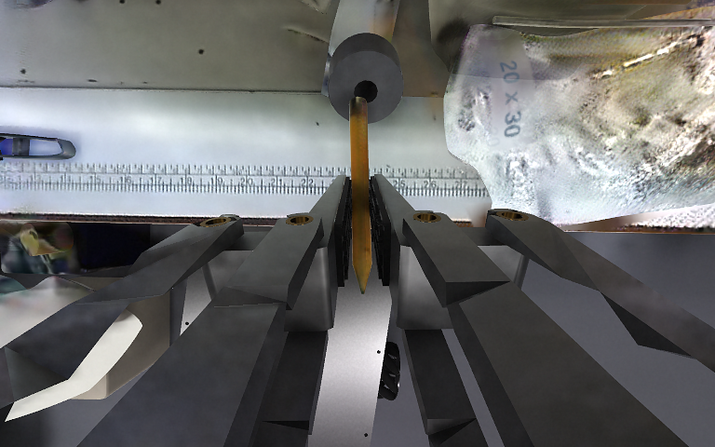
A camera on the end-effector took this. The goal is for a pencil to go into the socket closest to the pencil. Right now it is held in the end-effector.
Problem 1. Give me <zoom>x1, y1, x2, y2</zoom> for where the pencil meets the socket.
<zoom>300, 70, 400, 170</zoom>
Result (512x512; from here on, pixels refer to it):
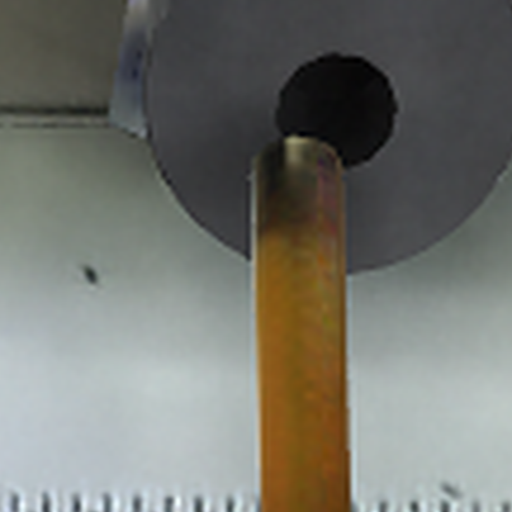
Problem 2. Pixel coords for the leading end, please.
[296, 163]
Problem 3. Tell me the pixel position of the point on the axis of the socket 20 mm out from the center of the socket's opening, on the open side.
[342, 214]
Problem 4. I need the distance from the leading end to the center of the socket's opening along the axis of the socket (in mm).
8.7 mm
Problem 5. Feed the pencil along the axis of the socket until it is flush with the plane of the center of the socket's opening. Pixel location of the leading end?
[294, 121]
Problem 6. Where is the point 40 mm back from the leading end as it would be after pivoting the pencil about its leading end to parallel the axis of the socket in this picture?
[305, 390]
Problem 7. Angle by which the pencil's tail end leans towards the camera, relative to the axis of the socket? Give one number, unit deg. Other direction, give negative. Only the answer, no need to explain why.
-15
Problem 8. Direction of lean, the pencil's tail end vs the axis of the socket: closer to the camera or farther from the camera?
farther
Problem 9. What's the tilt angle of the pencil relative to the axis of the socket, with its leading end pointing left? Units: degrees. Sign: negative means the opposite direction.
-1
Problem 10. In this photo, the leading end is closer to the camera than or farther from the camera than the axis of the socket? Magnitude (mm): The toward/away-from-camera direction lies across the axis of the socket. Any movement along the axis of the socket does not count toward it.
farther, 0.4 mm
